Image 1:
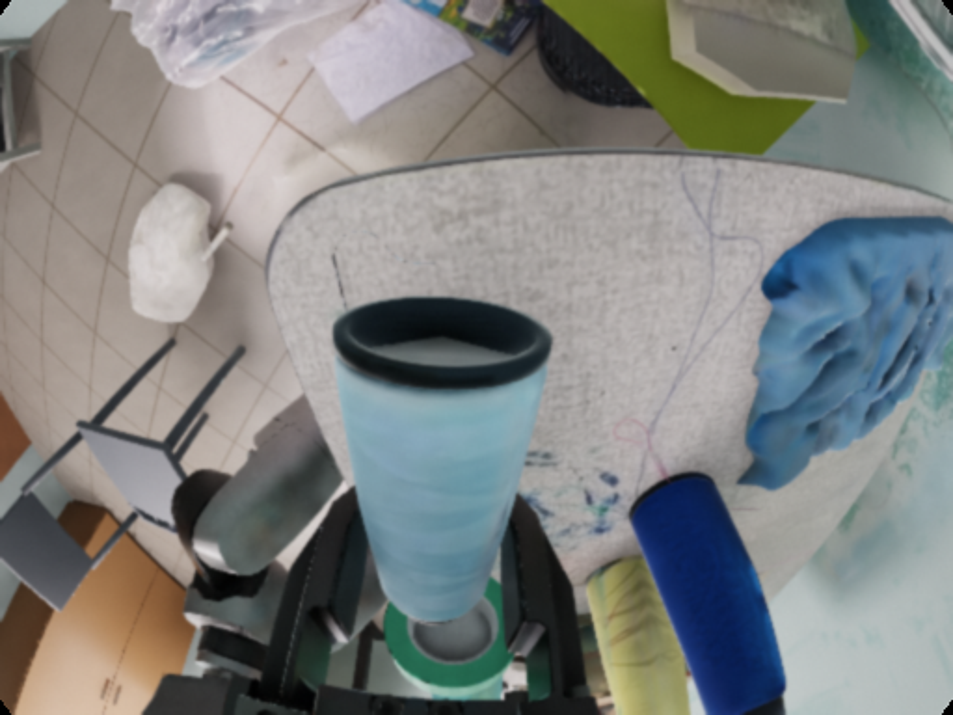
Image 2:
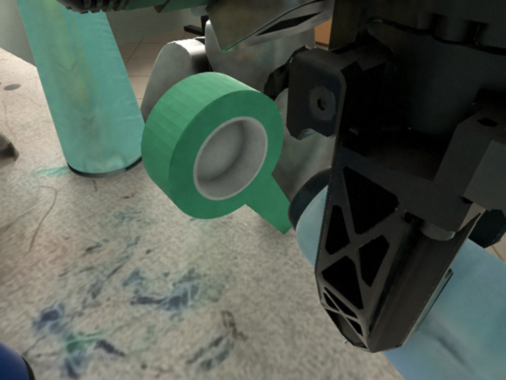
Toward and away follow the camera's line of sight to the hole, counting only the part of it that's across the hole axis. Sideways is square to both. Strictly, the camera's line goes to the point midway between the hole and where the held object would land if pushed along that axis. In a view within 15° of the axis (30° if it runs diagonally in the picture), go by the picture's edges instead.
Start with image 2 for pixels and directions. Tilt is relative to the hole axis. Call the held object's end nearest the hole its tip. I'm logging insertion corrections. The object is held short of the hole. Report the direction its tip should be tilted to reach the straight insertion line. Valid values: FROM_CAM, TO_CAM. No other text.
FROM_CAM
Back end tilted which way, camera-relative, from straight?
Away from the camera.
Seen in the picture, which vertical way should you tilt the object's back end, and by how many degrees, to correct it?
Up, 7°
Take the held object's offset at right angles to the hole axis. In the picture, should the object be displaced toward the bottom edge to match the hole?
Yes
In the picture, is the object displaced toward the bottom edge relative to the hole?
No
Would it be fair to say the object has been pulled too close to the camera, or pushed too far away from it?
pushed
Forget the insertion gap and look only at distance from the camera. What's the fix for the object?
Move it toward the camera.
